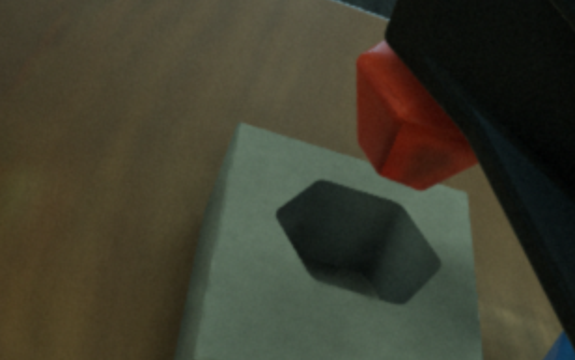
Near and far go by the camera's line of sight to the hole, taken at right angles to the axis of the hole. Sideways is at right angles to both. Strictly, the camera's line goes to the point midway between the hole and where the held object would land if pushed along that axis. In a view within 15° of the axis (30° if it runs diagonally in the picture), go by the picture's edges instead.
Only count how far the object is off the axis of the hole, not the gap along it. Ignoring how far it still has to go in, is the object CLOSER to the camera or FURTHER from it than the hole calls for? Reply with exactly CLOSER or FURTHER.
CLOSER
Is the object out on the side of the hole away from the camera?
No
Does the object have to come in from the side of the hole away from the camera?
No
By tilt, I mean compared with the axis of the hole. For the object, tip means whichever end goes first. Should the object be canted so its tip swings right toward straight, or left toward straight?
Right
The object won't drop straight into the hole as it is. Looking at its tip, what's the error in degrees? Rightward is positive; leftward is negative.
-5°
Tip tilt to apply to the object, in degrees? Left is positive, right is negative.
-5°
